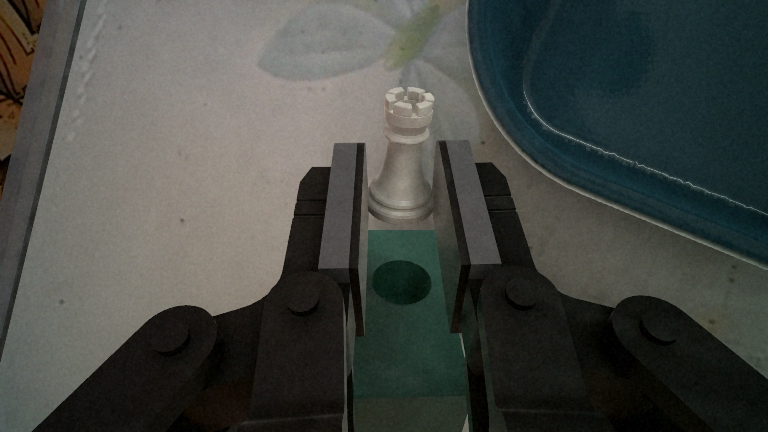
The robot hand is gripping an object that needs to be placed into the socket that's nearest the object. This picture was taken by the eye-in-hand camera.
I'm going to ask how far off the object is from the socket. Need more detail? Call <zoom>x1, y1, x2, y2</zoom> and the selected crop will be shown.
<zoom>250, 30, 650, 430</zoom>
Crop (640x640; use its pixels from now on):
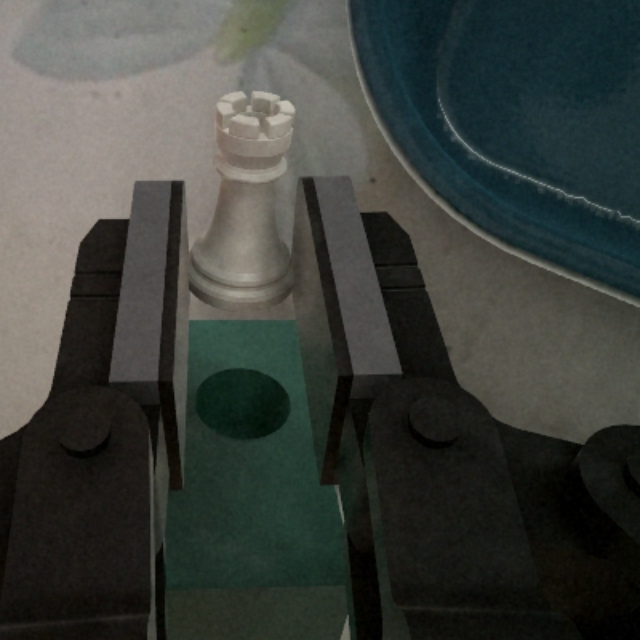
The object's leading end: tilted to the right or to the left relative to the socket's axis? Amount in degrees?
Left, 1°
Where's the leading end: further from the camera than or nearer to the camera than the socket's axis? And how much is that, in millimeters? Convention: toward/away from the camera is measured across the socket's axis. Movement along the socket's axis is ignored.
Nearer, 7 mm
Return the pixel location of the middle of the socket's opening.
(242, 402)
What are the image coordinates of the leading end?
(238, 279)
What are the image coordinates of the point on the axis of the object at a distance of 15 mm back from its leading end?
(246, 197)
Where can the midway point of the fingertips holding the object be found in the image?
(242, 259)
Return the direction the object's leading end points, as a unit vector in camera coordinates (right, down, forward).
[-0.06, 0.78, 0.63]
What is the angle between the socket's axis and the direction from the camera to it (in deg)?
44°
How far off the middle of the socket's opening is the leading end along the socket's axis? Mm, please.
35 mm
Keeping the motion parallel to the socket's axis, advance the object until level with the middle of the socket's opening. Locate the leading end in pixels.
(226, 429)
